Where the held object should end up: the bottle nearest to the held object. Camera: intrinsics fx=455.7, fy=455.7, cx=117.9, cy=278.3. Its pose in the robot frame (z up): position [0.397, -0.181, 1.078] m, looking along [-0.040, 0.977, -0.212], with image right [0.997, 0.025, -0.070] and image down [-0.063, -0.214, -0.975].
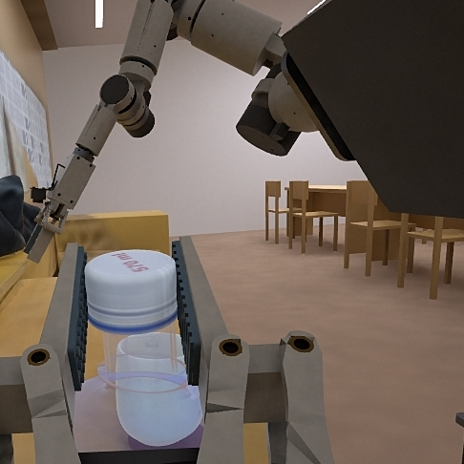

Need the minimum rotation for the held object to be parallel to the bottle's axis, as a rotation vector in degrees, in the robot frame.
[-8, 0, 0]

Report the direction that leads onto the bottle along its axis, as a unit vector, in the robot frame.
[0.00, 0.00, -1.00]

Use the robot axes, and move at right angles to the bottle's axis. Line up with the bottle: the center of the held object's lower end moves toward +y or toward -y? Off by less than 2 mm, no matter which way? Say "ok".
-y

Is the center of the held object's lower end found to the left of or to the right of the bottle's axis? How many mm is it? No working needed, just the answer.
1.7 mm left

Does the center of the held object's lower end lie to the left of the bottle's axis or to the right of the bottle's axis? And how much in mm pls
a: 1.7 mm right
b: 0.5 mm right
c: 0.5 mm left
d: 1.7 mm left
d

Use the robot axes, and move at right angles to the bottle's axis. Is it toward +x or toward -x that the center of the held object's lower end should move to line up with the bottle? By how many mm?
1.7 mm +x

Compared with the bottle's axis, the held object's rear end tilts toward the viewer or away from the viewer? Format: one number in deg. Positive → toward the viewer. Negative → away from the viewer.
8

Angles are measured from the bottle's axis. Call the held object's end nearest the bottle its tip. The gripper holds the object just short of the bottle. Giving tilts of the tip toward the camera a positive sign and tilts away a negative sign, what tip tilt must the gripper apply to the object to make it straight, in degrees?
+8°

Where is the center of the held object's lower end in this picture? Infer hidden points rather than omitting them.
(132, 314)

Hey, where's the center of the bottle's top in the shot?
(138, 325)

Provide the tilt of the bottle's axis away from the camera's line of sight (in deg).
72

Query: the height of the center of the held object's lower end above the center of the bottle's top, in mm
3.7

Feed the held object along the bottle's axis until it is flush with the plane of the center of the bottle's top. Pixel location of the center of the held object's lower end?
(133, 323)
